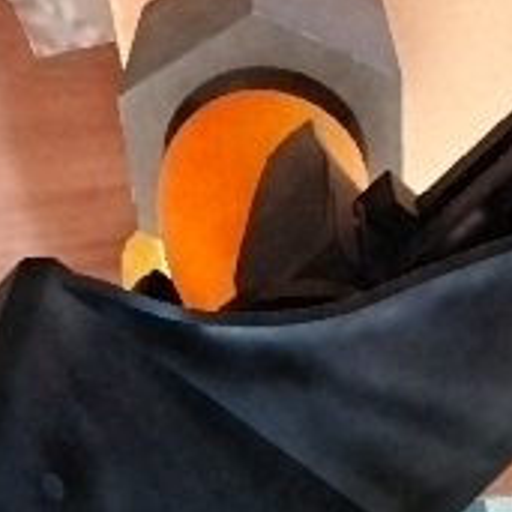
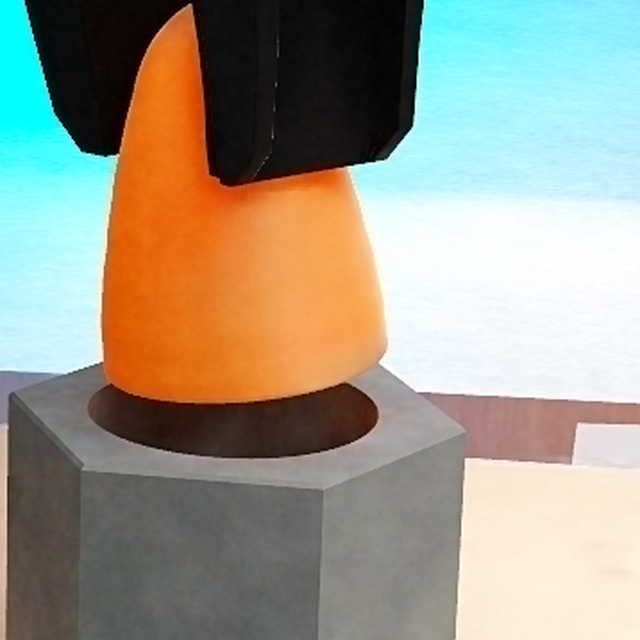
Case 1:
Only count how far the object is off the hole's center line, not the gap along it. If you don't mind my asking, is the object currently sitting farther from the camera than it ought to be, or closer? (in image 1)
farther
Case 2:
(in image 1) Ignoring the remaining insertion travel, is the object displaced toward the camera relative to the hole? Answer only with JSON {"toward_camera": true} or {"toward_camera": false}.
{"toward_camera": false}
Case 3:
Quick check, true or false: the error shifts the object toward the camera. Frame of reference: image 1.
False
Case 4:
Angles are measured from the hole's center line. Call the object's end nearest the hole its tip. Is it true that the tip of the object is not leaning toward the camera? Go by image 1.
Yes
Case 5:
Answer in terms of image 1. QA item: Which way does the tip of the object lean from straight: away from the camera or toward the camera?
The tip leans 7° away from the camera.
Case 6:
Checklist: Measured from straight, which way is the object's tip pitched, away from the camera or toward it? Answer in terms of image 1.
The tip is pitched 7° away from the camera.
